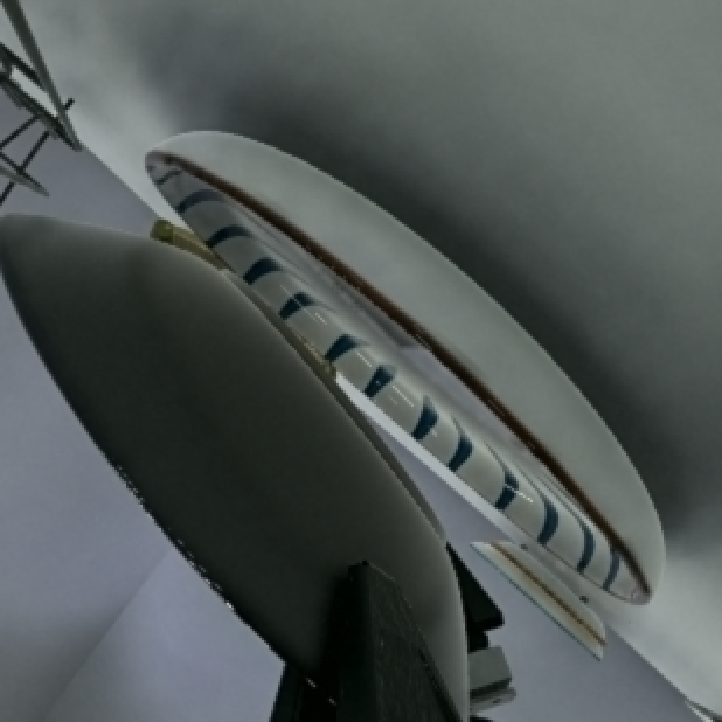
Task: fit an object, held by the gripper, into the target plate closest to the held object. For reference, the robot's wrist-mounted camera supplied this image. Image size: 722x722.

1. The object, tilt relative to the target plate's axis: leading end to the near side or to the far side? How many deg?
Far side, 4°
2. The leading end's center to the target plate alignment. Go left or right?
Right
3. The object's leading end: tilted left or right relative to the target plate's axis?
Right
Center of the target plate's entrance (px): (387, 389)
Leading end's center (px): (334, 406)
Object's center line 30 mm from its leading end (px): (256, 471)
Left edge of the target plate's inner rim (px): (166, 199)
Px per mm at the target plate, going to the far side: 0.3
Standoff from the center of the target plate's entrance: 15.2 mm
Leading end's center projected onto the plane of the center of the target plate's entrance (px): (368, 369)
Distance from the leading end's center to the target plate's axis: 12.4 mm
